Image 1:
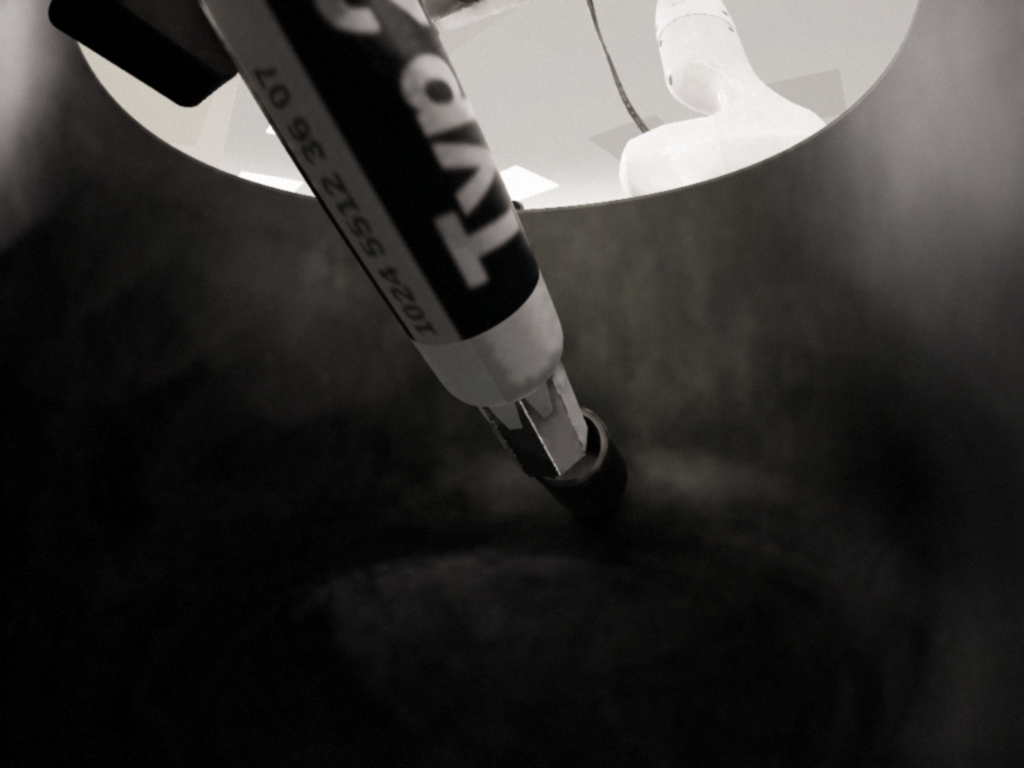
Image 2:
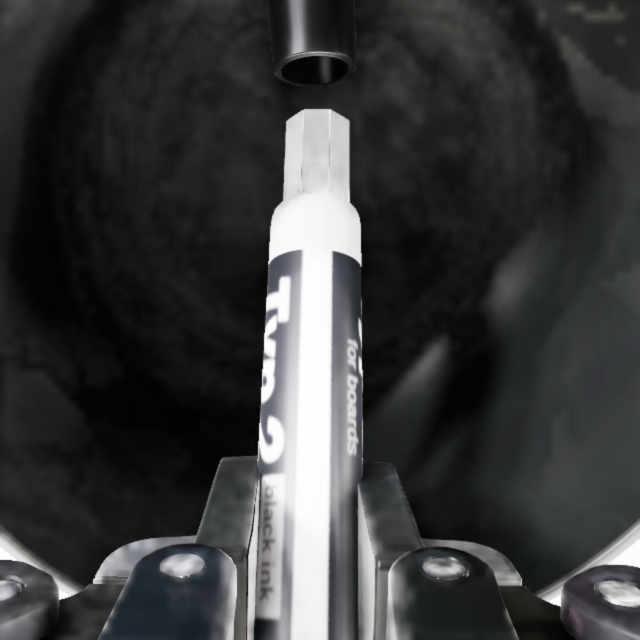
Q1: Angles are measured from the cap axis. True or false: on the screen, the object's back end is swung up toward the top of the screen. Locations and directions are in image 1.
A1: True

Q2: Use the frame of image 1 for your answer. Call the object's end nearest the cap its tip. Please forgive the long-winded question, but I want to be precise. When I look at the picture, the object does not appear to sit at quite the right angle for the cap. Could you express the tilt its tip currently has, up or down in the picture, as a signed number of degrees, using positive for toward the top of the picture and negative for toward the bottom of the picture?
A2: -16°

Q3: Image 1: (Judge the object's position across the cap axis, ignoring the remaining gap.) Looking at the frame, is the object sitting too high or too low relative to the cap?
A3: Too low

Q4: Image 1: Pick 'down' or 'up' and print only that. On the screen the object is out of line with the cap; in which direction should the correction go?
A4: up

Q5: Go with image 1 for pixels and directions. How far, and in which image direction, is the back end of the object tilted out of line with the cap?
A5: 2° to the left

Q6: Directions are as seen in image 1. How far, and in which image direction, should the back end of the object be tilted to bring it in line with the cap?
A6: 2° to the right
